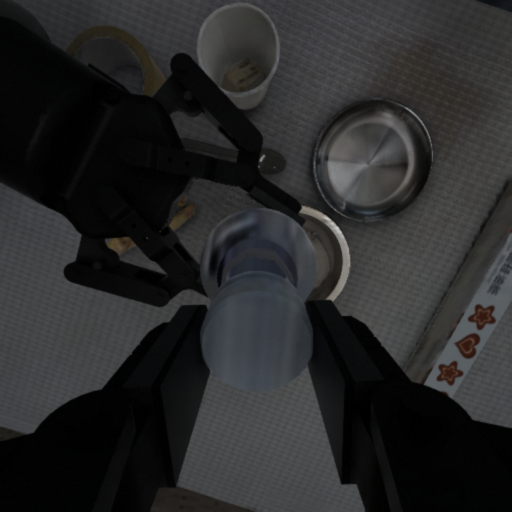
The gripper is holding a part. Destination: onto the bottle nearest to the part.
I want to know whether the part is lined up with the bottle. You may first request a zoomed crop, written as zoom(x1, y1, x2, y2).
zoom(150, 200, 370, 420)
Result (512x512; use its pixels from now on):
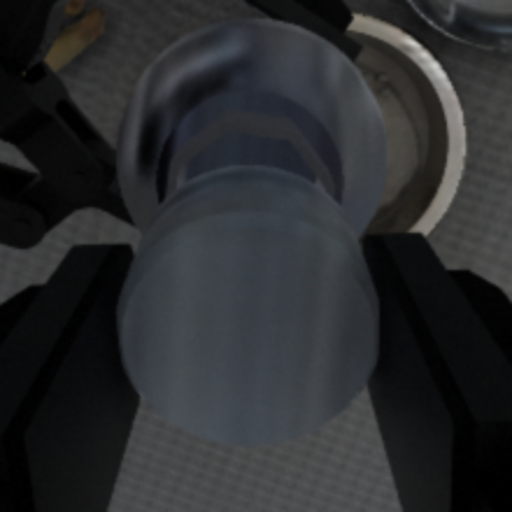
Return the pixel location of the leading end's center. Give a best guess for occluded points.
(249, 270)
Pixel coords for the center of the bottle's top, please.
(247, 207)
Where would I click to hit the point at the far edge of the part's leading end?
(241, 364)
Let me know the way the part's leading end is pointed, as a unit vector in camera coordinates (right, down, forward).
[0.01, -0.29, 0.96]
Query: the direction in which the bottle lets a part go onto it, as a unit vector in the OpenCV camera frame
[0.03, -0.16, 0.99]
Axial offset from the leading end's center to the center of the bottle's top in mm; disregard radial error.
4.8 mm
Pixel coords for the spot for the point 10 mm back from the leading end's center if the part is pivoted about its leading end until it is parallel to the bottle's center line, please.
(247, 301)
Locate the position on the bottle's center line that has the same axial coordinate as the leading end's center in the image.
(246, 216)
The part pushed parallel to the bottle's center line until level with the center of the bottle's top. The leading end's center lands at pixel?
(250, 257)
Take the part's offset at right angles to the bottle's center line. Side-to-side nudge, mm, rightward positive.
-1.0 mm
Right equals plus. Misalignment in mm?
1.0 mm
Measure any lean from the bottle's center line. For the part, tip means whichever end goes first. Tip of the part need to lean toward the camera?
No
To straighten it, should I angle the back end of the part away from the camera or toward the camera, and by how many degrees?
Toward the camera, 7.4 degrees
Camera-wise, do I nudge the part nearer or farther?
nearer
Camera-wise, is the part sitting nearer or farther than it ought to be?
farther
